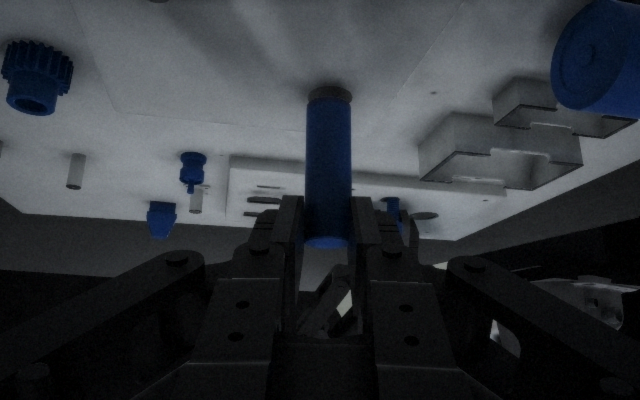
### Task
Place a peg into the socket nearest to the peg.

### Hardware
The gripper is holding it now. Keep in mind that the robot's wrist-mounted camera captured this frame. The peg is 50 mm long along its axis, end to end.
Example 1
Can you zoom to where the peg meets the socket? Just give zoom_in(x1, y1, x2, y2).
zoom_in(180, 0, 480, 300)
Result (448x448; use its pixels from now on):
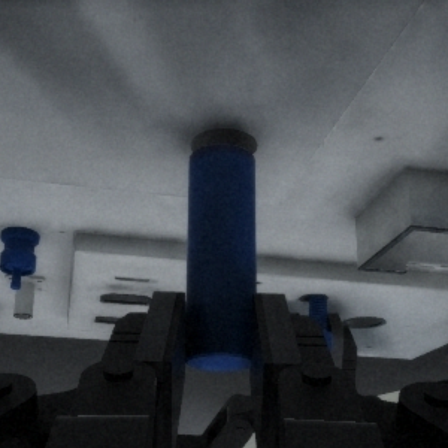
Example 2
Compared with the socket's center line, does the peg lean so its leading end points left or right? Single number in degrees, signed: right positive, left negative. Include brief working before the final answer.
Leading end at [222, 159]
50 mm back along its center line: [219, 362]
If it were straight, that would be at [220, 362]
The difference has a component of 1.0 px left
At about 4.55 px/mm, that's 1.0 / 4.55 = 0.2 mm
Its tail end leans asin(0.2 / 50) = 0° that way
Answer: 0
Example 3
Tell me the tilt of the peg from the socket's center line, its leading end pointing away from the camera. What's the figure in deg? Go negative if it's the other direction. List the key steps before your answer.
If it were straight, the peg would be seen about 61° from end-on
It's seen about 61° from end-on
Its tail end leans 61 - 61 = 0°
Answer: 0
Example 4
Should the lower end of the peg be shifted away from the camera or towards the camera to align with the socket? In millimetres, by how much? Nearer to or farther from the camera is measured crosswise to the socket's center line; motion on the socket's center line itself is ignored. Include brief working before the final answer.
Leading end at [222, 159], socket at [224, 146]
Gap along the axis ≈ 6.8 mm
Pushed straight in, it lands at [222, 134]
Its miss has a component of 12.1 px towards the camera
Scale that way ≈ 2.07 px/mm
Offset = 12.1 / 2.07 = 5.8 mm
Answer: 5.8 mm away
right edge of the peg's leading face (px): [255, 159]
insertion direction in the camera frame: [0.01, -0.95, 0.30]
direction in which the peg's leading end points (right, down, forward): [0.02, -0.95, 0.30]
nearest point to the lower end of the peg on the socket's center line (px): [223, 170]
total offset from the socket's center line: 5.9 mm
